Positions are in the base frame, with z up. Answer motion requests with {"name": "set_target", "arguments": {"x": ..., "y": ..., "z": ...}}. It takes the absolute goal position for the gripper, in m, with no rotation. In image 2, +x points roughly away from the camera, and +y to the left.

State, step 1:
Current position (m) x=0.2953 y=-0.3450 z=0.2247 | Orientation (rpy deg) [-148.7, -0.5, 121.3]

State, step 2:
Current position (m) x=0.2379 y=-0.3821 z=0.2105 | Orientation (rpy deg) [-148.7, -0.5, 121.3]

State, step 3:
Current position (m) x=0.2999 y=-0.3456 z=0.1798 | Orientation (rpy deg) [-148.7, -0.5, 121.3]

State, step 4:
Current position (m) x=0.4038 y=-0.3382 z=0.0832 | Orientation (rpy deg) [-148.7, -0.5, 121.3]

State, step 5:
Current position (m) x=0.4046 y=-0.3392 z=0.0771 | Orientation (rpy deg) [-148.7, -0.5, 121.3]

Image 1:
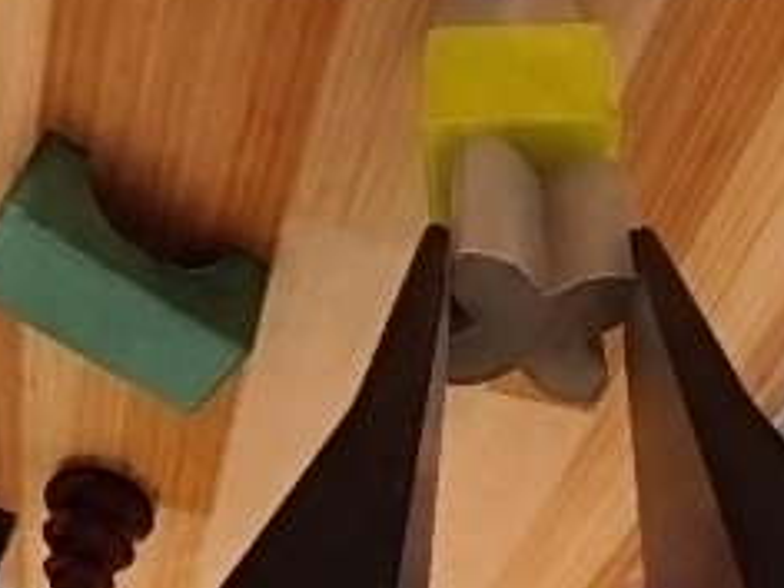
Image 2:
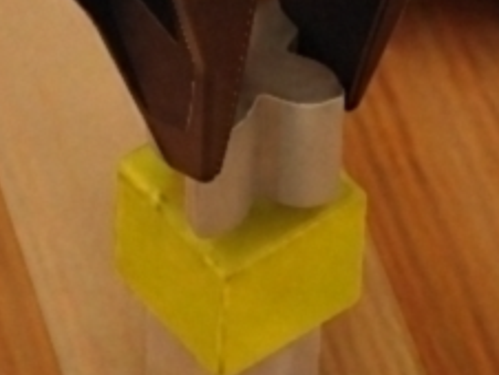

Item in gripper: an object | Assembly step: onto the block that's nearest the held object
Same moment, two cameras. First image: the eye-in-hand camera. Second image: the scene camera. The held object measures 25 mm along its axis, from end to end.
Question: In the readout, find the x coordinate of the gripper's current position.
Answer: 0.4046 m
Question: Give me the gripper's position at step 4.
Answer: x=0.4038 y=-0.3382 z=0.0832
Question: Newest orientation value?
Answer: [-148.7, -0.5, 121.3]
